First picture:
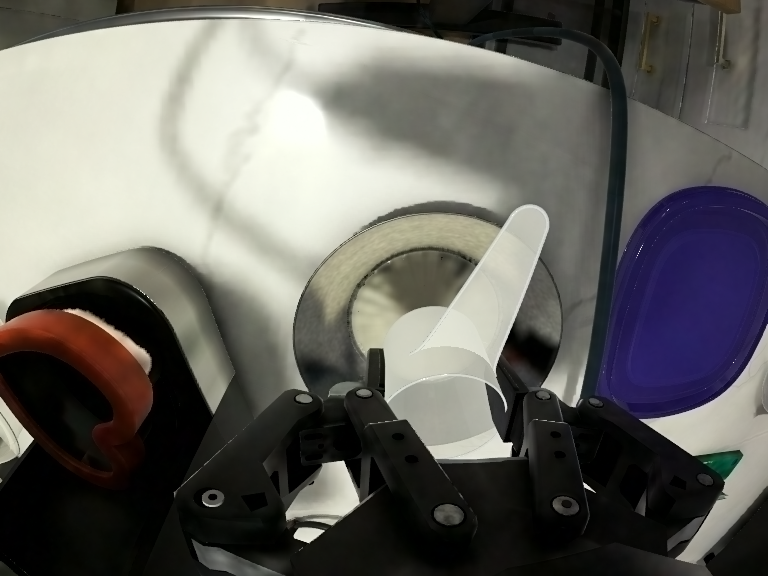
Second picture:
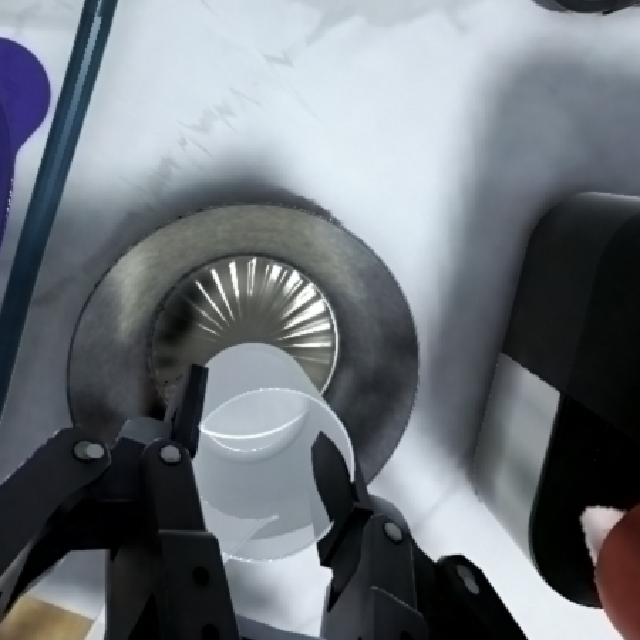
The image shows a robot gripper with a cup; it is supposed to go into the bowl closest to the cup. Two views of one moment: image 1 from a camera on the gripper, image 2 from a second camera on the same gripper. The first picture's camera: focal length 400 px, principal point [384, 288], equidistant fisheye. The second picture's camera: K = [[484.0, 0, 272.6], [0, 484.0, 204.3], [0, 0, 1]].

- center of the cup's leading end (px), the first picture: [430, 344]
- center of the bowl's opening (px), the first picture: [432, 350]
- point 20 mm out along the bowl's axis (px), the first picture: [437, 374]
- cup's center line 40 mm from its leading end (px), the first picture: [441, 407]
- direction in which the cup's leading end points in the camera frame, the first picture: [-0.01, -0.49, 0.87]
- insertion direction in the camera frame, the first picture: [-0.01, -0.41, 0.91]
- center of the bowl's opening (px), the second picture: [250, 378]
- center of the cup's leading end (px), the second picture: [250, 399]
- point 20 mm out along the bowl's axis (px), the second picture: [255, 405]
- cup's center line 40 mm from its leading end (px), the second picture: [265, 459]
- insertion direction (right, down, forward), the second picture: [-0.12, -0.11, 0.99]
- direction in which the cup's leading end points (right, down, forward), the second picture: [-0.15, -0.03, 0.99]
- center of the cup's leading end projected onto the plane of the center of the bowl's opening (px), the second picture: [249, 393]
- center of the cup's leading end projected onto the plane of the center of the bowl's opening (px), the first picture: [429, 339]
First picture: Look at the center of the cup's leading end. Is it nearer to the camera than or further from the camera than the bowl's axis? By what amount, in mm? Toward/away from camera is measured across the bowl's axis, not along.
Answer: nearer, 6.2 mm
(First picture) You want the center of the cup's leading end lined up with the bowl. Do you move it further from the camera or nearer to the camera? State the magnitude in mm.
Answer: further, 6.2 mm
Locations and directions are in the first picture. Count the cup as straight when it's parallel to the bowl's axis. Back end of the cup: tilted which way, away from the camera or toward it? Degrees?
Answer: Away from the camera, 4.9°
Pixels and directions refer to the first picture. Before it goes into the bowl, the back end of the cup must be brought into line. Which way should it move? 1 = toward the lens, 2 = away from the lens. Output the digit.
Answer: 1
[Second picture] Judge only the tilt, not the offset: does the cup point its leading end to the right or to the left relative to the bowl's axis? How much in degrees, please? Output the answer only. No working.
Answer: left, 2.4°
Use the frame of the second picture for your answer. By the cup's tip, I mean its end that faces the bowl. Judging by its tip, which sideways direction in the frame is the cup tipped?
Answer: Left
